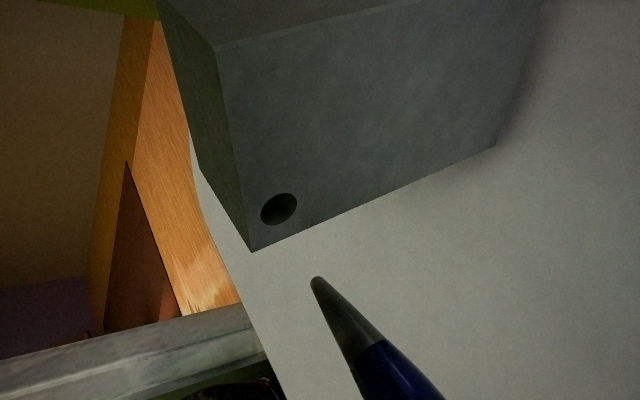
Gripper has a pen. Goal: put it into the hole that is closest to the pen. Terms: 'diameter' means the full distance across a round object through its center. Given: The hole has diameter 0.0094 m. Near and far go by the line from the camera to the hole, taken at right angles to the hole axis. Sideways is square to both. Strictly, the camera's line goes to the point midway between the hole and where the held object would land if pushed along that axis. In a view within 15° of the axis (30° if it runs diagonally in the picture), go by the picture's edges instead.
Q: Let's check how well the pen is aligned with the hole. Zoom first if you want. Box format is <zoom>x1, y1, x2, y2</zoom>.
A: <zoom>180, 140, 440, 400</zoom>
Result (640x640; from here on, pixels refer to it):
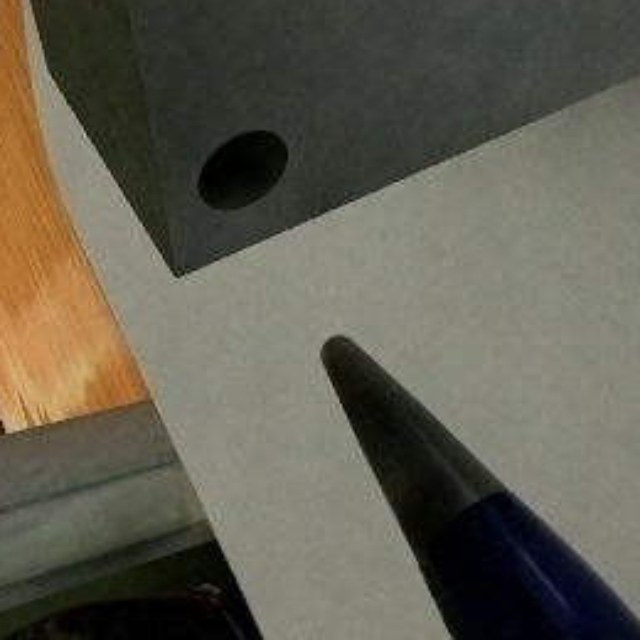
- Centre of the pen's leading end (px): (332, 344)
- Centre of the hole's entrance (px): (243, 171)
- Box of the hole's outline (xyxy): [197, 130, 288, 210]
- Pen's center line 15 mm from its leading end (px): (437, 489)
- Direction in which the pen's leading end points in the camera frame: [-0.52, -0.59, 0.62]
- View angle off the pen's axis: 60 deg
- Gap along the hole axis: 20.0 mm
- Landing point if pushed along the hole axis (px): (225, 193)

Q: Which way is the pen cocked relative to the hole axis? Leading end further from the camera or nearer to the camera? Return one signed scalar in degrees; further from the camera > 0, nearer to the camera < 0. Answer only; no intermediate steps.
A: -1

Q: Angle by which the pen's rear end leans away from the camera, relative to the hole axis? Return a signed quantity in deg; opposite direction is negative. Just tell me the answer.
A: 1

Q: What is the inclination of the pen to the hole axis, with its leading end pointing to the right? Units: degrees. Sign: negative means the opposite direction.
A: 0

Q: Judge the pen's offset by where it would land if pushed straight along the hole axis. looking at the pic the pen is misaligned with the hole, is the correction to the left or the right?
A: to the right

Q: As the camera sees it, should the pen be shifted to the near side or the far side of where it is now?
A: the near side

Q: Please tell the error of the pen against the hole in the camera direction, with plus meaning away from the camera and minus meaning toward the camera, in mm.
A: +1.0 mm
